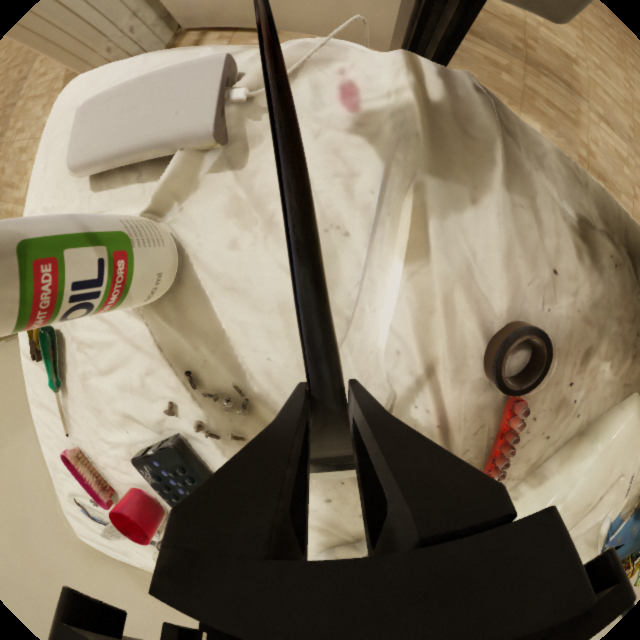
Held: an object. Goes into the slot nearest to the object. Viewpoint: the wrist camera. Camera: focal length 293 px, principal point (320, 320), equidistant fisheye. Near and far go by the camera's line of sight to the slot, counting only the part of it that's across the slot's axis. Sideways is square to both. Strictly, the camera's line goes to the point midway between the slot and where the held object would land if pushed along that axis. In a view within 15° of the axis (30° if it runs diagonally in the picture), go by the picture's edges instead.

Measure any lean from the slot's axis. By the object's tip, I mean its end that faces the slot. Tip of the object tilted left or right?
Left
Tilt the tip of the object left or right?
Right
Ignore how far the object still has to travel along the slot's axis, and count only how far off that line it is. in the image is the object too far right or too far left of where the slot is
too far left
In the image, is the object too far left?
Yes
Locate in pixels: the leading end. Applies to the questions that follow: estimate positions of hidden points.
(340, 461)
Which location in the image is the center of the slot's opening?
(344, 460)
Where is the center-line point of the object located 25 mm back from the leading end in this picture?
(337, 450)
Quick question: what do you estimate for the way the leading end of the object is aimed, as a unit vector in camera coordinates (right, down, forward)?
[0.11, 0.68, 0.72]
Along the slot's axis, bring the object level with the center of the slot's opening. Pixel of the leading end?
(340, 462)
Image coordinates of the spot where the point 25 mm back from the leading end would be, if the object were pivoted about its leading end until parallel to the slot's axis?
(334, 451)
